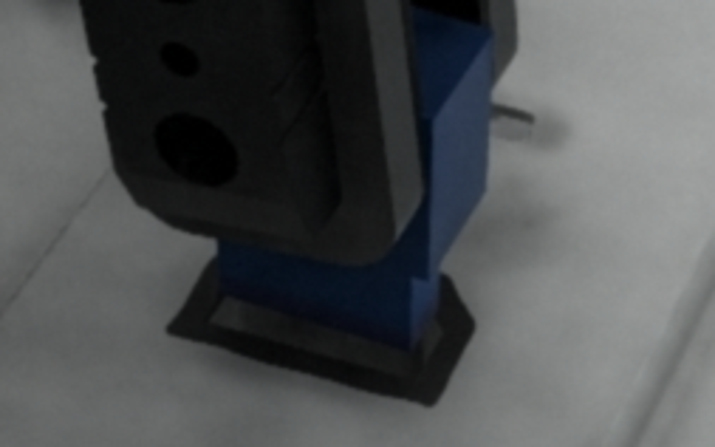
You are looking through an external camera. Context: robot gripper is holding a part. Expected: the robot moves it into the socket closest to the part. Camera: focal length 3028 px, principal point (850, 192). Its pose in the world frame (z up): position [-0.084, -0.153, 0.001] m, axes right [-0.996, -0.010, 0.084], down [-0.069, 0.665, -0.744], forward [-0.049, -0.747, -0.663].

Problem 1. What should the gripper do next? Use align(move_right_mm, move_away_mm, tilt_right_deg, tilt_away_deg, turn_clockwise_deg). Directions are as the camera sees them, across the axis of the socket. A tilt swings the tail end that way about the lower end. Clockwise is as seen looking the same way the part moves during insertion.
align(0.1, 0.3, -2, 0, 0)
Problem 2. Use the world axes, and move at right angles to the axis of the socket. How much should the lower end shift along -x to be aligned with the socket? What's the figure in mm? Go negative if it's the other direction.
0
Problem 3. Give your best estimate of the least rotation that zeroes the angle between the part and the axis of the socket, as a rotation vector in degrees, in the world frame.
[0, 2, 0]
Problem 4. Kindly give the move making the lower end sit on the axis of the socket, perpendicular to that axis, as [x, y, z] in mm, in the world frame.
[-0.1, -0.3, 0.0]
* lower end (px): (334, 293)
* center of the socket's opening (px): (336, 311)
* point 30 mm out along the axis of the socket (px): (325, 24)
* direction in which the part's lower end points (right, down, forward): [-0.11, 0.75, 0.66]
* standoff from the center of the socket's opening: 2 mm
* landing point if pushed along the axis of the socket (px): (335, 313)
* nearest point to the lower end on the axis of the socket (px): (336, 290)
